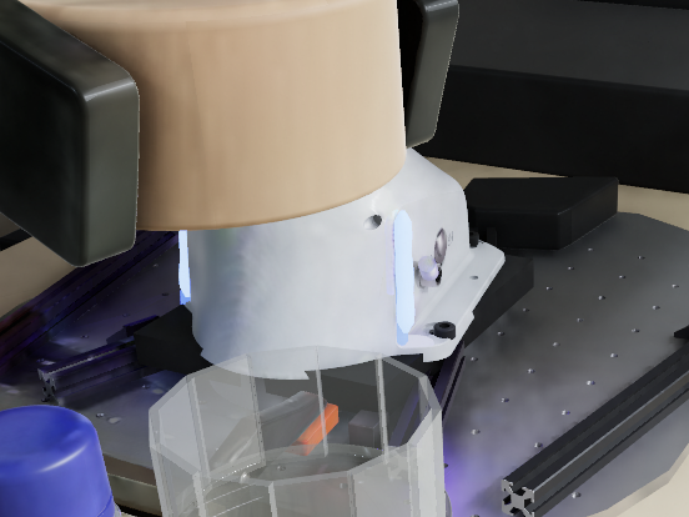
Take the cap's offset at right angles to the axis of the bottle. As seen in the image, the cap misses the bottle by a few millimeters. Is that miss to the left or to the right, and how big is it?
To the left, 5.6 mm

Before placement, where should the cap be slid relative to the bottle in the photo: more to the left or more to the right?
It should be slid more to the right.

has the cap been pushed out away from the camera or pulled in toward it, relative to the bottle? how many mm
pushed out away from the camera, 2.4 mm

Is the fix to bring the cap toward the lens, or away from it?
Toward the lens, 2.4 mm.
